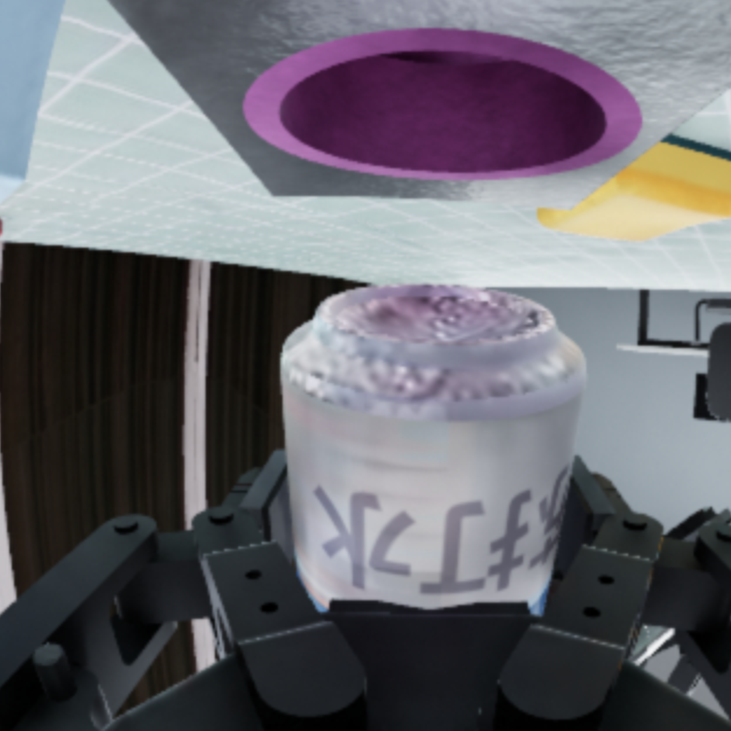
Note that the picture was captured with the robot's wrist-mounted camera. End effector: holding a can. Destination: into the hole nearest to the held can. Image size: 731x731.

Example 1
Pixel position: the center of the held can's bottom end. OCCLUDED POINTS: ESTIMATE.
[436, 307]
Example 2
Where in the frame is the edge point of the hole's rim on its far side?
[441, 172]
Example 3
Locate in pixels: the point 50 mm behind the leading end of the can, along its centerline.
[426, 511]
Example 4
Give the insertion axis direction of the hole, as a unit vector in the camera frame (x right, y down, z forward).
[0.04, -0.99, -0.11]
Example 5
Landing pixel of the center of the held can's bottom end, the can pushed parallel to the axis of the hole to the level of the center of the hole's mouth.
[442, 132]
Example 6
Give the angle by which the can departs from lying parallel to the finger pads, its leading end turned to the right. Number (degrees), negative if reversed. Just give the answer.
+1
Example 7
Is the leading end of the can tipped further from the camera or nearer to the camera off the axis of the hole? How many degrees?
Nearer, 19°
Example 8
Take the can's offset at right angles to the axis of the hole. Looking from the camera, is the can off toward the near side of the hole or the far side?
Far side
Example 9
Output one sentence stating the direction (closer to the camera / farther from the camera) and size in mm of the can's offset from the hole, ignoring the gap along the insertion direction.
The can is 3.7 mm farther from the camera.
